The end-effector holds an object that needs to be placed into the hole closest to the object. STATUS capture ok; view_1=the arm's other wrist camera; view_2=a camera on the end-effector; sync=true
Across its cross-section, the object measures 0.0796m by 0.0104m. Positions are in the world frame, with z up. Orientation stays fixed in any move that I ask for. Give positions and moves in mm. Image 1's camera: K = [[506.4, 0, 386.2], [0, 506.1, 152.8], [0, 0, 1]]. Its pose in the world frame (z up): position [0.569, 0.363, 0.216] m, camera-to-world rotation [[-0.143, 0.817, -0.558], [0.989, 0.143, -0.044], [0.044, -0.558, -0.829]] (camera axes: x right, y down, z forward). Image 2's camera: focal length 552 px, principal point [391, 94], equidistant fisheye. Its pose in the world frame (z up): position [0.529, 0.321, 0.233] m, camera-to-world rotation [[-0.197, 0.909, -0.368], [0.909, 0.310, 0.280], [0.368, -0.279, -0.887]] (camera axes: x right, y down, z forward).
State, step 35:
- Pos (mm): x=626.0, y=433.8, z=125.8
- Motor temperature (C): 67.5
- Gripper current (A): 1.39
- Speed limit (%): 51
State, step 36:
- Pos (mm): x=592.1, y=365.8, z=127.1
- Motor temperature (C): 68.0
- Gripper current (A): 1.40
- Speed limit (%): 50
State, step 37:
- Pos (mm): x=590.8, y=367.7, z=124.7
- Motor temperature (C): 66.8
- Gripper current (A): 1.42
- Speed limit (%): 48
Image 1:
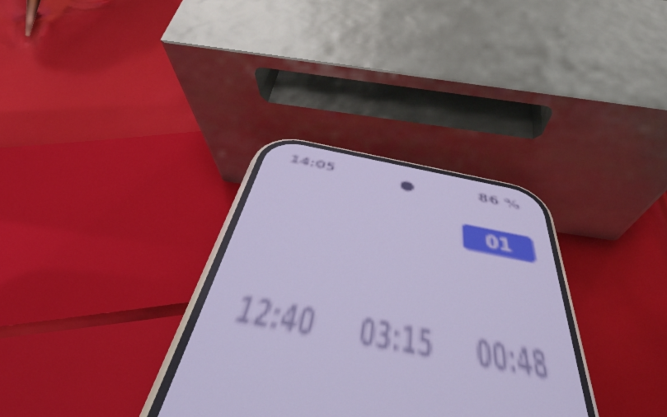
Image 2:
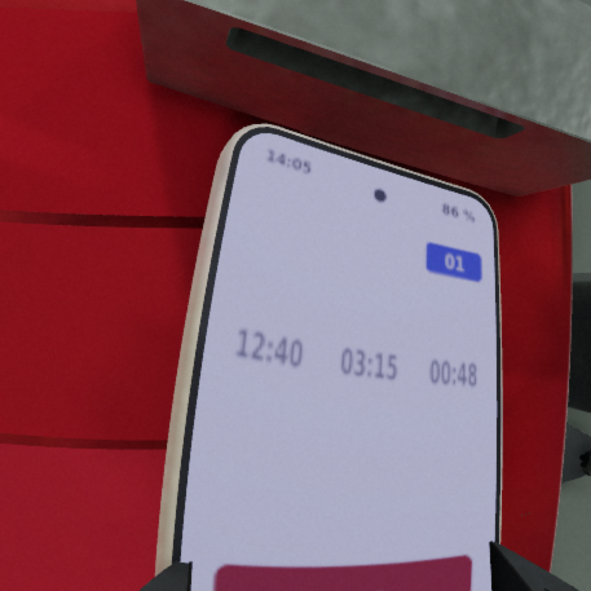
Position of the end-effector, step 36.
x=592.1, y=365.8, z=127.1
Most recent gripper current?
1.42 A
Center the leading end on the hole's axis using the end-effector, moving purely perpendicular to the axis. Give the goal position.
x=590.8, y=363.6, z=130.8
